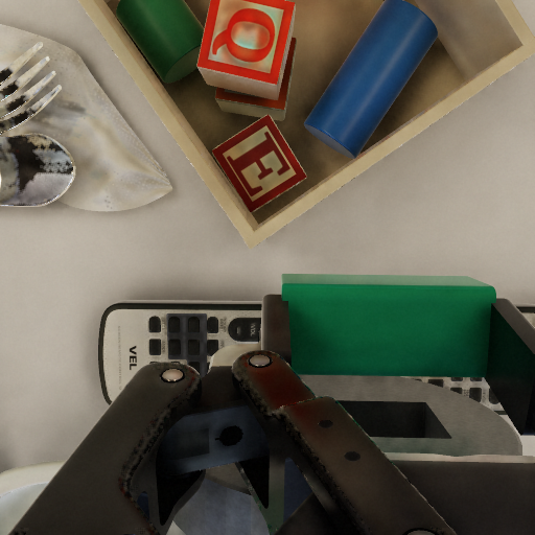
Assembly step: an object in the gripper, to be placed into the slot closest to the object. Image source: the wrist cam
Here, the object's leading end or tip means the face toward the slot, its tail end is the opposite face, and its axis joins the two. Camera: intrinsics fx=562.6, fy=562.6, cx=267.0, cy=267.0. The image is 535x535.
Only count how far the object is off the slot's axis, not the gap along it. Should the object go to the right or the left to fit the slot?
It should go to the left.
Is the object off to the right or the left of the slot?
It's off to the right.
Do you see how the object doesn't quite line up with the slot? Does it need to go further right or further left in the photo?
It needs to go further left.
